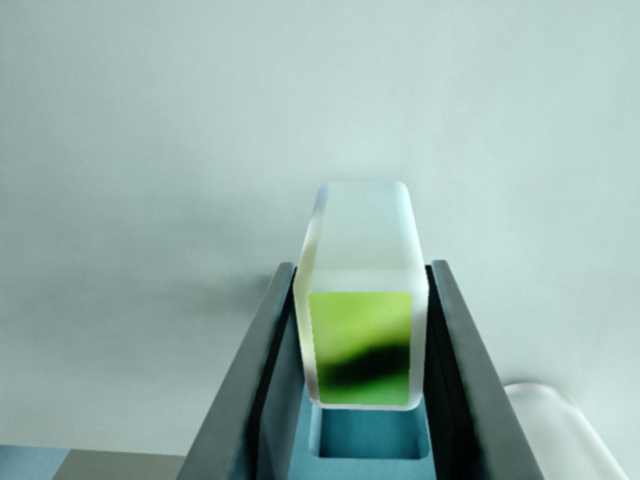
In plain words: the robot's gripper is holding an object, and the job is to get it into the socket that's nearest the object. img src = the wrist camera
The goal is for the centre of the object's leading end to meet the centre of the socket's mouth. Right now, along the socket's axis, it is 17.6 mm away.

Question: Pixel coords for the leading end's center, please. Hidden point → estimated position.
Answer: (364, 337)
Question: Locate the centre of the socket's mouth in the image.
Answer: (366, 369)
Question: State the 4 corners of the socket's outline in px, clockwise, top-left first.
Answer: (321, 308), (407, 307), (431, 460), (307, 457)
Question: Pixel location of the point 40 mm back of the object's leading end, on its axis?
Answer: (360, 228)
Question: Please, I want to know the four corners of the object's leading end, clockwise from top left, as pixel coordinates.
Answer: (329, 285), (401, 285), (417, 414), (312, 411)
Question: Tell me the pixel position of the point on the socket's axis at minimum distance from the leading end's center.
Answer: (364, 333)
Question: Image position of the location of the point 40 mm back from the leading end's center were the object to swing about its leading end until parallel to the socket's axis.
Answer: (361, 232)
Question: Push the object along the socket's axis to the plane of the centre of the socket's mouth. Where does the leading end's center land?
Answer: (366, 373)
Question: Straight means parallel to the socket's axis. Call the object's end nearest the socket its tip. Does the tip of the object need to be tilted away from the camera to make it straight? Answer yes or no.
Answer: yes
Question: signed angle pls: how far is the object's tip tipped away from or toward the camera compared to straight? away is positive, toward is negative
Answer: -3°
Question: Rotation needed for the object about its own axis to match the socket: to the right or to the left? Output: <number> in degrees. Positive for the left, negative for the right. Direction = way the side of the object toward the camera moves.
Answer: -1
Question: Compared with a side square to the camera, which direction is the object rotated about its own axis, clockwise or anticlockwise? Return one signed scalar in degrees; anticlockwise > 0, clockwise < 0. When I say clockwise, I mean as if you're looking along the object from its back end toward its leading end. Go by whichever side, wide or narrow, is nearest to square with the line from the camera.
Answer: -2
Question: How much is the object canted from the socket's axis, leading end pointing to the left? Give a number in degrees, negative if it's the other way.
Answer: 0
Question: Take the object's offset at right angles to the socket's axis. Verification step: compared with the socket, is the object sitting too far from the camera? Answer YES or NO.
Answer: NO
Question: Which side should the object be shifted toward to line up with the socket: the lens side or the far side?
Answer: the far side
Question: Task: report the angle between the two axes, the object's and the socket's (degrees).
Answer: 3°
